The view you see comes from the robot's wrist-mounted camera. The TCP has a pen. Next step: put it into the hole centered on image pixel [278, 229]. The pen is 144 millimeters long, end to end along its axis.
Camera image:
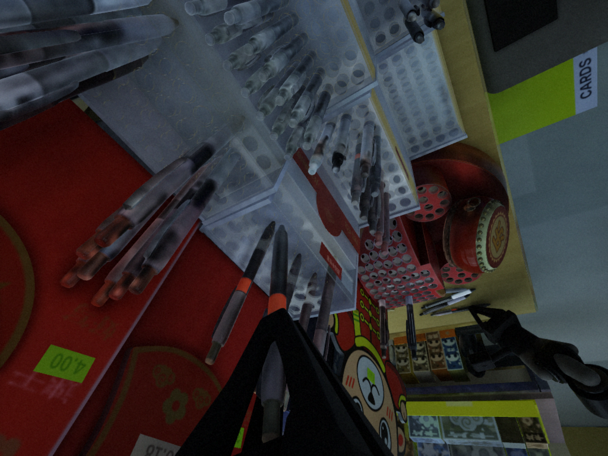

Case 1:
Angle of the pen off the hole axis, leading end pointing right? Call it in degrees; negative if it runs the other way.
-9
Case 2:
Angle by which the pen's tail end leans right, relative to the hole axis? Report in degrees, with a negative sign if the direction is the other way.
9
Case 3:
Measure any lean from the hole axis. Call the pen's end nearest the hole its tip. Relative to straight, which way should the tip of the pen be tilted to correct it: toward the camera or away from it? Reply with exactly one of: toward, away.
toward
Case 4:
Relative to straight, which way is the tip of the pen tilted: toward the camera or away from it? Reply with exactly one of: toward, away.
away
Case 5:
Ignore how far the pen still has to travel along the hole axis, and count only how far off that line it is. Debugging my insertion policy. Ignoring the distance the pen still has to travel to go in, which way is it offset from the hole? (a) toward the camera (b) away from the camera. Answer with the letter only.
a
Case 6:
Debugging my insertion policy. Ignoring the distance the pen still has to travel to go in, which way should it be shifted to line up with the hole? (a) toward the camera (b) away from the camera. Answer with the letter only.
b
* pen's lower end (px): [281, 225]
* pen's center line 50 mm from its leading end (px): [279, 267]
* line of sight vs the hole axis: 44°
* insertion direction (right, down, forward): [0.17, -0.65, 0.74]
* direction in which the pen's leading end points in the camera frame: [-0.04, -0.55, 0.84]
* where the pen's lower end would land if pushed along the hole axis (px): [282, 224]
